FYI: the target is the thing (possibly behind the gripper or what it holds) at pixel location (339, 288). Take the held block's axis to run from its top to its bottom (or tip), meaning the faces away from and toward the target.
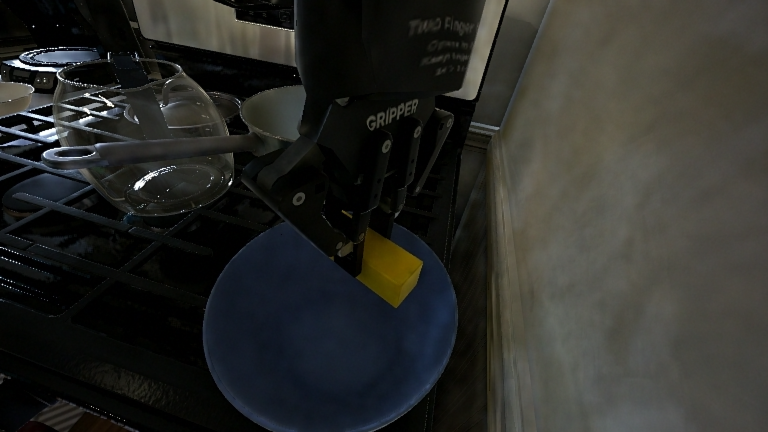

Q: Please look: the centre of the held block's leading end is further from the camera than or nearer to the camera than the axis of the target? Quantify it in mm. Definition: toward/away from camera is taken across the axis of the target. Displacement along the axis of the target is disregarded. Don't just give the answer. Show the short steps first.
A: Bottom at [364, 265], target at [339, 288]
Gap along the axis ≈ 0.8 mm
Pushed straight in, it lands at [364, 266]
Its miss has a component of 22.5 px further from the camera
Scale that way ≈ 1.11 px/mm
Offset = 22.5 / 1.11 = 20.3 mm
Answer: 20.3 mm further
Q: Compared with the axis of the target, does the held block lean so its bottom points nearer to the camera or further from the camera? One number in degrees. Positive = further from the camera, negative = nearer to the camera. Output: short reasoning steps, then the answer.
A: If it were straight, the held block would be seen about 39° from end-on
It's seen about 37° from end-on
Its top leans 39 - 37 = 2° nearer to the camera, so its bottom points further from the camera
Answer: 2
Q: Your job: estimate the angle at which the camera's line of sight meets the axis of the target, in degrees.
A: 34
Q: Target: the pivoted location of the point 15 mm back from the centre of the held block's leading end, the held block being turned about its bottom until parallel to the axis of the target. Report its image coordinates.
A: [365, 252]
